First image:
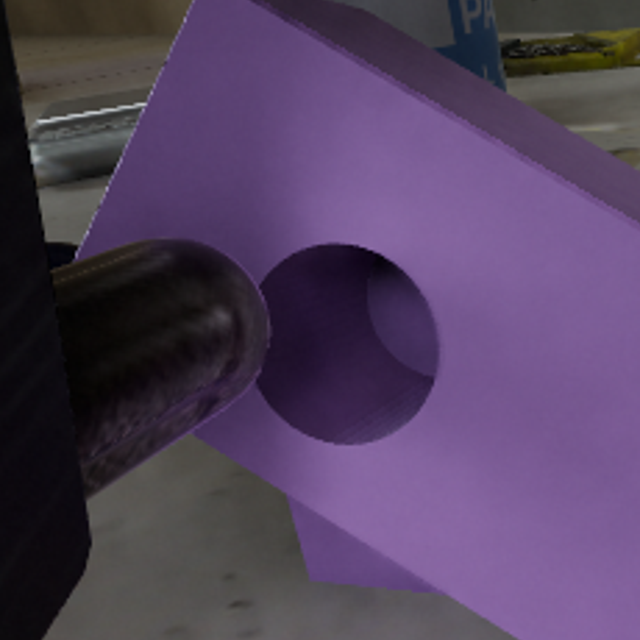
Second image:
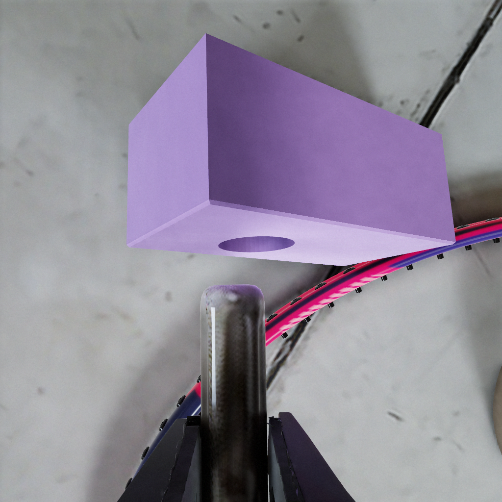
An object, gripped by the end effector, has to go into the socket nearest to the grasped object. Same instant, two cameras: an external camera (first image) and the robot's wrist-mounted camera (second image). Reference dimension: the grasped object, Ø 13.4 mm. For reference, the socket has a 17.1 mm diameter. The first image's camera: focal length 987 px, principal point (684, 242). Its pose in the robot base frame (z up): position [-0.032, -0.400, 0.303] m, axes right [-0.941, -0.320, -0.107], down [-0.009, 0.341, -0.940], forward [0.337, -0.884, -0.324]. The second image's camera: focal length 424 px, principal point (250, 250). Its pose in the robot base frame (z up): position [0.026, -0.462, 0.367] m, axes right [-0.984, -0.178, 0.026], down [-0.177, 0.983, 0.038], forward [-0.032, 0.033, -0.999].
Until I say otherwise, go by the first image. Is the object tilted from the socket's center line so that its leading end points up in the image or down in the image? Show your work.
Leading end at (204, 314)
10 mm back along its center line: (109, 361)
If it were straight, that would be at (108, 342)
The difference has a component of 17.6 px down in the image
At about 15.57 px/mm, that's 17.6 / 15.57 = 1.1 mm
Its back end leans asin(1.1 / 10) = 6° that way, so its leading end points up in the image
=> up
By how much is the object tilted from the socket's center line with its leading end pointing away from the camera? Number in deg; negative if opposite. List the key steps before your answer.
If it were straight, the object would be seen about 35° from end-on
It's seen about 38° from end-on
Its back end leans 38 - 35 = 3° away from the camera, so its leading end points toward the camera
=> -3
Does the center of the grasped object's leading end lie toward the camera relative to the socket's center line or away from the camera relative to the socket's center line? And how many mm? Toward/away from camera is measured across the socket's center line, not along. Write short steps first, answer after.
The first image: leading end at (204, 314), socket at (340, 345)
The second image: leading end at (232, 284), socket at (256, 244)
Let g be the gap along the axis, d the offset away from the first image's camera, and s the offset downward in the first image
s ≈ -6.0 mm
In the first image it looks 7.7 mm out along the axis: 0.49 g + 0.87 d + 0.06 s = 7.7
In the second image it looks 8.1 mm out along the axis: 0.98 g + 0.05 d + 0.2 s = 8.1
Solving: g = 9.3 mm, d = 4.0 mm
=> away, 4.0 mm
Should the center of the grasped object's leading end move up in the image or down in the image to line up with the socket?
down
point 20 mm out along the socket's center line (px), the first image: (189, 412)
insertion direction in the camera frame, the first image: [0.14, -0.11, 0.98]
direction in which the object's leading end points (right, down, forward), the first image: [0.14, -0.23, 0.96]
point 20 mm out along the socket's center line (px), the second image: (260, 336)
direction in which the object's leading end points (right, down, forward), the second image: [-0.02, -1.00, 0.07]
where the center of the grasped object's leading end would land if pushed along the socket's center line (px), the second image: (231, 241)
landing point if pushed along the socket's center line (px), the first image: (272, 293)
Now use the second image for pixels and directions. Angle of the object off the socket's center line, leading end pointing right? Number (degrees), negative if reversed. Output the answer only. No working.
1
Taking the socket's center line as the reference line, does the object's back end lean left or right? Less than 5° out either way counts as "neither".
neither
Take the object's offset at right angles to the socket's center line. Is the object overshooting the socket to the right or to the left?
left
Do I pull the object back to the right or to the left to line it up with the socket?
right
